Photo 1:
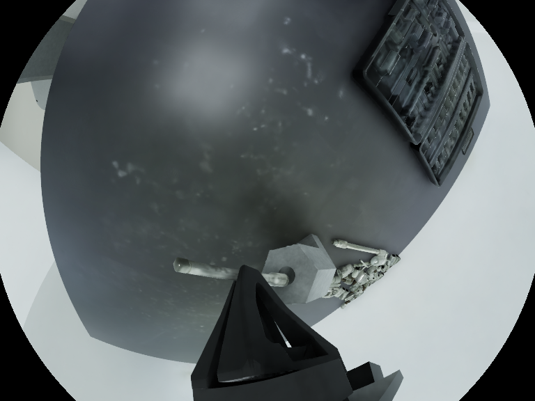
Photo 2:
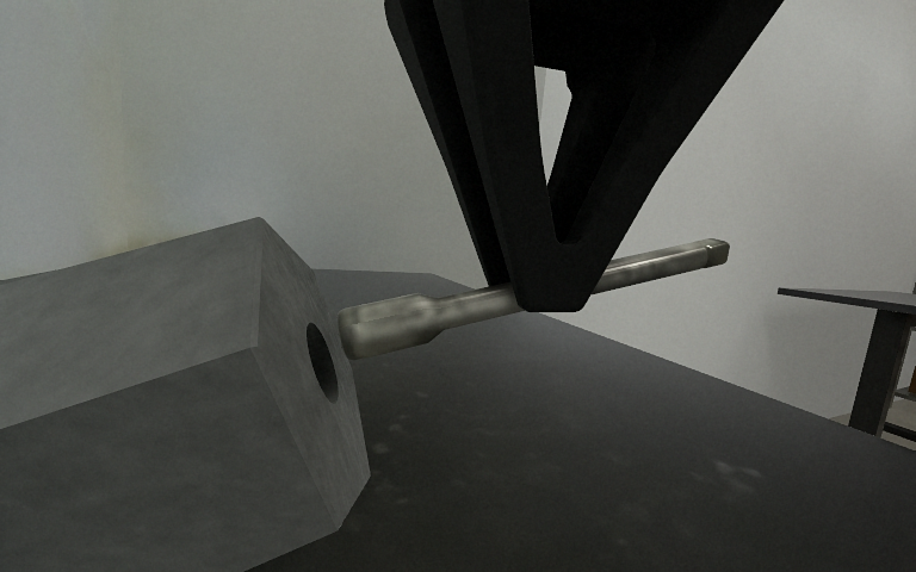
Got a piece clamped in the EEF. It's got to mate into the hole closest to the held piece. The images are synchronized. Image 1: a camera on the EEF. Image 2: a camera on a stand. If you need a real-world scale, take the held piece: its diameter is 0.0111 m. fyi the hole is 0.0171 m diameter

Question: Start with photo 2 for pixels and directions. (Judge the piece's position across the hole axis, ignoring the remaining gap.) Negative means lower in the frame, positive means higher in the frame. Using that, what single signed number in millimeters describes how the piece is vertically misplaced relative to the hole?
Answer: +4 mm
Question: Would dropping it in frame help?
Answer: Yes
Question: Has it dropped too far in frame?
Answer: No
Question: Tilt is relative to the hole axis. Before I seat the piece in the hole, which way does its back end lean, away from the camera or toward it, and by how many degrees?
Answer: Away from the camera, by 1.8 degrees.
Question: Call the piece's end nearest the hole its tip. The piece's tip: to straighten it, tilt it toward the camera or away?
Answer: Away, by 1.8°.
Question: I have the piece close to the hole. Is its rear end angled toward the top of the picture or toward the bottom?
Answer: Bottom
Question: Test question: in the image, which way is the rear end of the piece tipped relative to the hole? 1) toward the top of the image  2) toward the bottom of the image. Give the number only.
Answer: 2
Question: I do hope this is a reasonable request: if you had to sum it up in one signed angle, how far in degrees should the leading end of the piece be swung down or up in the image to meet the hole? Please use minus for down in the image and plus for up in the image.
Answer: -6.0°
